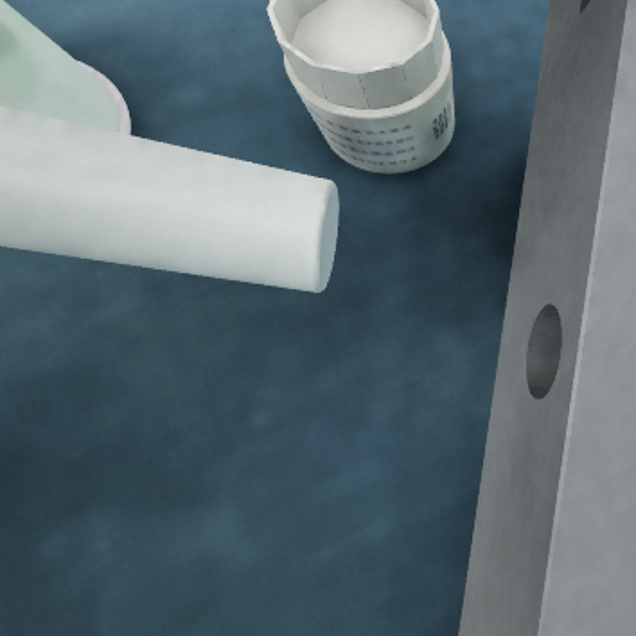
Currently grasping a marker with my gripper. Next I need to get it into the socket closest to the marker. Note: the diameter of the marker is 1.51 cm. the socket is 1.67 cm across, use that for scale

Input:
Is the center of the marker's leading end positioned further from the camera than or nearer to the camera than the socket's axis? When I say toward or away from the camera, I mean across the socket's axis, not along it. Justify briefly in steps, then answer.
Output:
Leading end at (330, 238), socket at (542, 351)
Gap along the axis ≈ 34.6 mm
Pushed straight in, it lands at (561, 284)
Its miss has a component of 7.7 px nearer to the camera
Scale that way ≈ 2.1 px/mm
Offset = 7.7 / 2.1 = 3.7 mm
Final answer: Nearer

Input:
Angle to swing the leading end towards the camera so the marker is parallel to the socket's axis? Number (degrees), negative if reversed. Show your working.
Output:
If it were straight, the marker would be seen about 95° from end-on
It's seen about 97° from end-on
Its tail end leans 97 - 95 = 2° further from the camera, so its leading end points nearer to the camera
Final answer: -2

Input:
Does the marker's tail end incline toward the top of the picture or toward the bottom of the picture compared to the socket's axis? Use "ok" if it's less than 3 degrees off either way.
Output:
ok

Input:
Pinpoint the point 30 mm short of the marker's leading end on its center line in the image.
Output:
(39, 184)

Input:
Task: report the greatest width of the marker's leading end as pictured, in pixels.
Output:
112 px

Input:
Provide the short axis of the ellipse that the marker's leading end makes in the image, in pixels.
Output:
16 px
